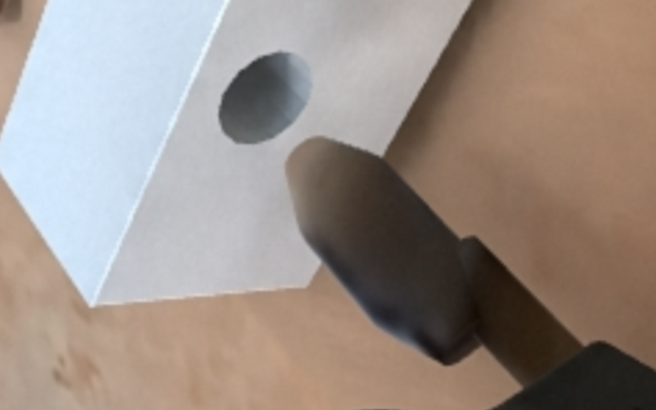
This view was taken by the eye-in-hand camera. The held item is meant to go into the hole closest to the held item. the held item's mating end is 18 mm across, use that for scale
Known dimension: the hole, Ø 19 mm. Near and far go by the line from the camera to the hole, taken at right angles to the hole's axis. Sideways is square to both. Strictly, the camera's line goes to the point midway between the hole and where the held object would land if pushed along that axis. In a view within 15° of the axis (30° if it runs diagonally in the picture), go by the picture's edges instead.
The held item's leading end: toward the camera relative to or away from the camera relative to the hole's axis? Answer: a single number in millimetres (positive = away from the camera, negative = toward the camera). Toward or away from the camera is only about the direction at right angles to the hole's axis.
-3.1
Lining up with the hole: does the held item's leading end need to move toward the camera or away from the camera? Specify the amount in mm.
away, 3.1 mm
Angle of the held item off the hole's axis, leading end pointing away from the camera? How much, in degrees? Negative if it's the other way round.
-2
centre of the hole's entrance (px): [266, 99]
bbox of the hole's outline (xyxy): [218, 51, 312, 143]
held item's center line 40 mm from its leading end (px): [467, 331]
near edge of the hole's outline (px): [239, 70]
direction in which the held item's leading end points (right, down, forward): [-0.63, -0.66, 0.42]
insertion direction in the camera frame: [-0.63, -0.64, 0.45]
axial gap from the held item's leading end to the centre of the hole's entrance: 17.4 mm
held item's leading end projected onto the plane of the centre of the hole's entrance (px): [250, 98]
